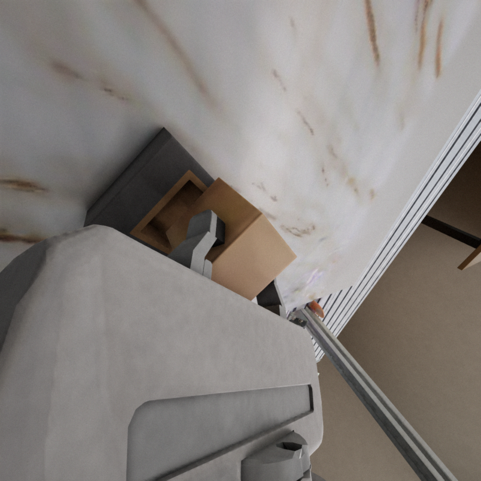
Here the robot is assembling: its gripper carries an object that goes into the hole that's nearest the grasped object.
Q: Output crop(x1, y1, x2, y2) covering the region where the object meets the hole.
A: crop(70, 70, 290, 290)
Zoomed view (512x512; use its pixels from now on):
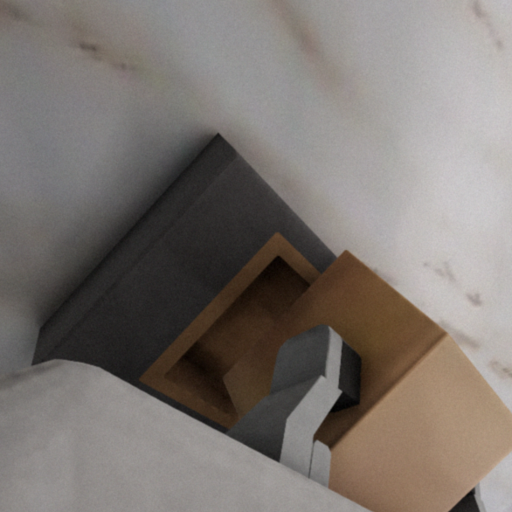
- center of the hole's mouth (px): (280, 362)
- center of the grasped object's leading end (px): (338, 362)
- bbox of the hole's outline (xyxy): [159, 254, 380, 445]
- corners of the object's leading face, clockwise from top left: (345, 248), (433, 349), (332, 449), (218, 378)
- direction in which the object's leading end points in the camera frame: [-0.46, -0.54, 0.70]
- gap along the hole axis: 21 mm
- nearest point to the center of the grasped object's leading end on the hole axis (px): (295, 391)
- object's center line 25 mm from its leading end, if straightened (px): (363, 399)
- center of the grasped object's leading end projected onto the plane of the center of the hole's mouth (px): (320, 335)
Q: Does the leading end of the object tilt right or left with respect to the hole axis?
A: left
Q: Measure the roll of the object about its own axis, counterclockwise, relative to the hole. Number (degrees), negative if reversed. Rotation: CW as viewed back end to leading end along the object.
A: -1
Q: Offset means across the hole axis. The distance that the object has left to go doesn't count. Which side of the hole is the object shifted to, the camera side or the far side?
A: The camera side, 2 mm.
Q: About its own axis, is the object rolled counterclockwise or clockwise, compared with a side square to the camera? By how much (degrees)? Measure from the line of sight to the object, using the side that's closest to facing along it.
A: 9° counterclockwise
